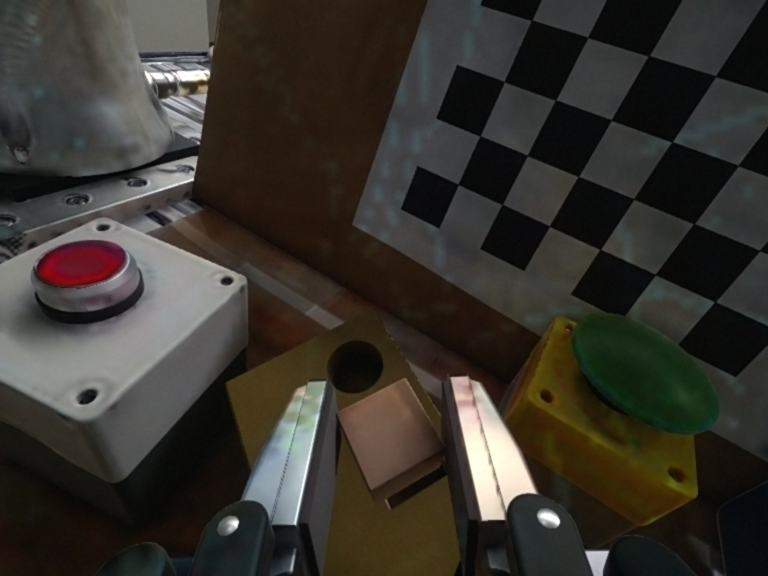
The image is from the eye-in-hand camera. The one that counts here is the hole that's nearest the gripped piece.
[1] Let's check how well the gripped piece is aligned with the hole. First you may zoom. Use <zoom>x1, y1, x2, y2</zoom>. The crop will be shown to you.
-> <zoom>270, 356, 490, 576</zoom>
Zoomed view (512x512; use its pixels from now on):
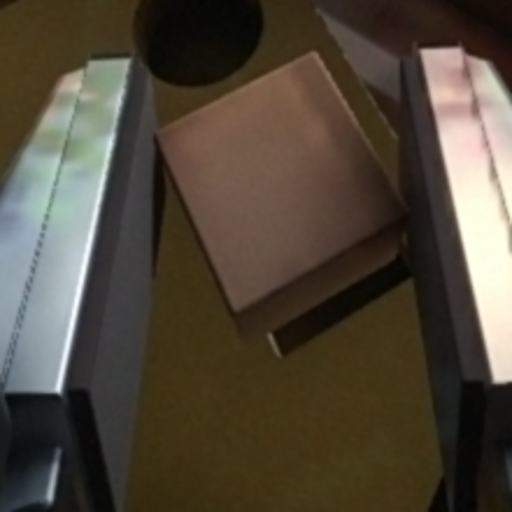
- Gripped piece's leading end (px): (282, 221)
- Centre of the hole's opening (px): (311, 238)
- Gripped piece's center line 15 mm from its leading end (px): (278, 185)
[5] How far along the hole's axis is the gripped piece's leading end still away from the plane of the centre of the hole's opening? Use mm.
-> Can't tell exactly from nearly end-on: about 17 to 31 mm. A look from the side would help.
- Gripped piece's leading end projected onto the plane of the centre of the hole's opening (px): (296, 258)
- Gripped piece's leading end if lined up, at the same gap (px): (298, 198)
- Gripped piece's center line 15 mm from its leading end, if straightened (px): (267, 185)
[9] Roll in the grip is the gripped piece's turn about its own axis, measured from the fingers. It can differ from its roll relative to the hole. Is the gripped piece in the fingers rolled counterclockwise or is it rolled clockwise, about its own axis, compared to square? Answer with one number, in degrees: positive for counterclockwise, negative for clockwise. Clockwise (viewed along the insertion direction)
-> 26.3
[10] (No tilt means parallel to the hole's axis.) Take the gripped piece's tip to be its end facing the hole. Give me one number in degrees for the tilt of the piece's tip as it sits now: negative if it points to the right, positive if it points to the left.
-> +4.2°
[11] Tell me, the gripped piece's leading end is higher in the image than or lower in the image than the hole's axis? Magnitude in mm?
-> Lower, 2.6 mm
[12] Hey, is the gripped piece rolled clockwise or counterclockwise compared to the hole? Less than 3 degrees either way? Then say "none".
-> none
